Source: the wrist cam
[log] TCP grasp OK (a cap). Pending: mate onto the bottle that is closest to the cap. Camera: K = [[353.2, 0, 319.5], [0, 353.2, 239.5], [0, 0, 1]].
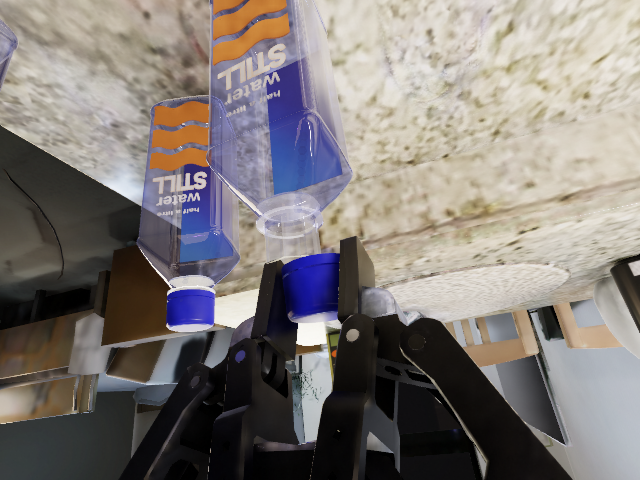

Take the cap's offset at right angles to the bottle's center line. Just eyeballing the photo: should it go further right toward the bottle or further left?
It should go further left.

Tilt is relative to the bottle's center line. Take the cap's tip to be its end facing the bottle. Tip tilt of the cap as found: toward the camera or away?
As found, the tip is tilted 3° toward the camera.

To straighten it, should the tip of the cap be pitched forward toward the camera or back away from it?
The tip should be pitched back away from the camera.

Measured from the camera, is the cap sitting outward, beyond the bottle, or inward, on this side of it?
Inward

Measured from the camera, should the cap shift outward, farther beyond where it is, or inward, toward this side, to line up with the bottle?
Outward

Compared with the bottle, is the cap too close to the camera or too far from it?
Too close
